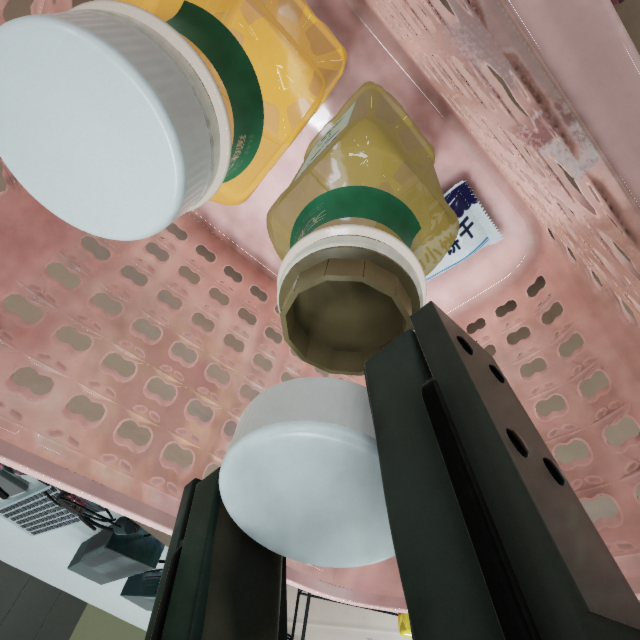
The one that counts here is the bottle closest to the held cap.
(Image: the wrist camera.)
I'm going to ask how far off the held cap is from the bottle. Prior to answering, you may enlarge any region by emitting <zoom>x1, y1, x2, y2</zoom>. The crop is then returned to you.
<zoom>110, 160, 500, 550</zoom>
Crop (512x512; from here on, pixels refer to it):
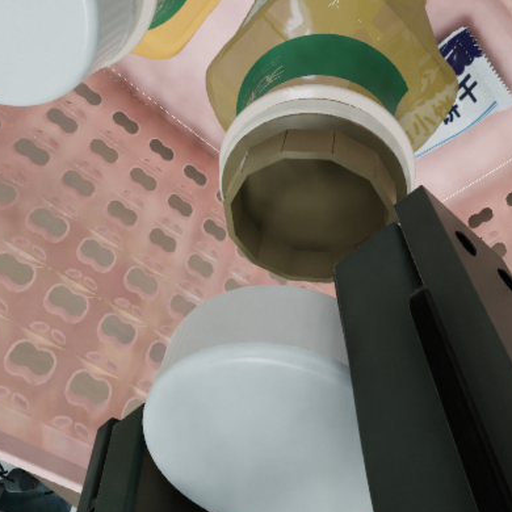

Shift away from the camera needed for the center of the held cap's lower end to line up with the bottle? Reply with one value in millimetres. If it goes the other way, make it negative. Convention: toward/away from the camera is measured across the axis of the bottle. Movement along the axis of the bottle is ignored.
-9

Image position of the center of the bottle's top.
(308, 224)

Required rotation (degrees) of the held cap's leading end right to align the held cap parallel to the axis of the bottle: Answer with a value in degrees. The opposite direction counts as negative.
-1.4

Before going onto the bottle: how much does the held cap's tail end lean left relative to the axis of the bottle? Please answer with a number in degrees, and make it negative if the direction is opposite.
1.4

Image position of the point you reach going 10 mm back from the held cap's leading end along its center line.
(275, 438)

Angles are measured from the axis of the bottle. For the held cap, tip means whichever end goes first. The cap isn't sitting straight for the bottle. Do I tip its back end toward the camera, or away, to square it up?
Away

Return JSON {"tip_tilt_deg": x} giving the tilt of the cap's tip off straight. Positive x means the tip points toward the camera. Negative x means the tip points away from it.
{"tip_tilt_deg": -12.4}

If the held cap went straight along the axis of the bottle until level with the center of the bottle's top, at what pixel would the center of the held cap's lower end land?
(302, 259)

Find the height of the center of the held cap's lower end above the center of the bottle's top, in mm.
28 mm

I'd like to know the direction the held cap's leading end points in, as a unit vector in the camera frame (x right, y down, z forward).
[0.15, -0.45, 0.88]

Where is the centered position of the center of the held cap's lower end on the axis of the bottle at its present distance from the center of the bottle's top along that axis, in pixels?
(291, 349)

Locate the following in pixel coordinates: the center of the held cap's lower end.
(285, 383)
